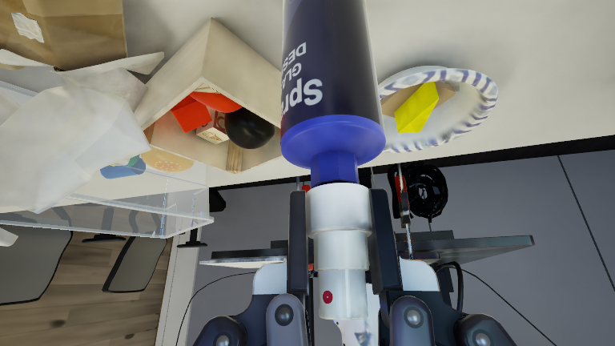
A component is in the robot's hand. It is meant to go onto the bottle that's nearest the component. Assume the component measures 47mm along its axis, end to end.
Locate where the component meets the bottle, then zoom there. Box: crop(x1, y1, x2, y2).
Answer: crop(220, 116, 450, 346)
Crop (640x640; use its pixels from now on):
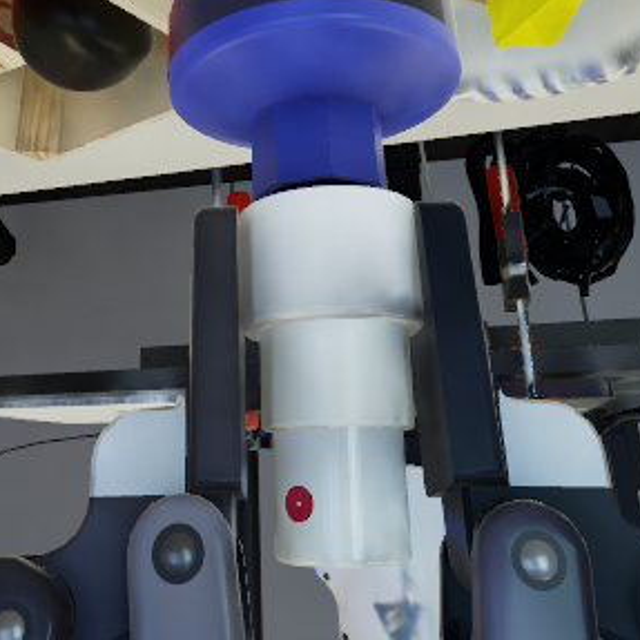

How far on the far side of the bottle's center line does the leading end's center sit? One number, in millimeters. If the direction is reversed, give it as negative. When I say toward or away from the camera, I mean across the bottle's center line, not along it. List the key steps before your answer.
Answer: Leading end at x=326, y=216, bottle at x=321, y=199
Gap along the axis ≈ 5.3 mm
Pushed straight on, it lands at x=324, y=184
Its miss has a component of 14.5 px toward the camera
Scale that way ≈ 2.09 px/mm
Offset = 14.5 / 2.09 = 6.9 mm
Answer: -6.9

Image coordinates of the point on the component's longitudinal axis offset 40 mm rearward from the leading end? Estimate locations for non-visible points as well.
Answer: x=344, y=502

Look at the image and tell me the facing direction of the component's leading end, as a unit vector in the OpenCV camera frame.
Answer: [-0.01, -0.92, 0.40]

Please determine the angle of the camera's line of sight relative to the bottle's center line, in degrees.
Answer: 71 deg

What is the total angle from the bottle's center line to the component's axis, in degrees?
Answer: 1 deg
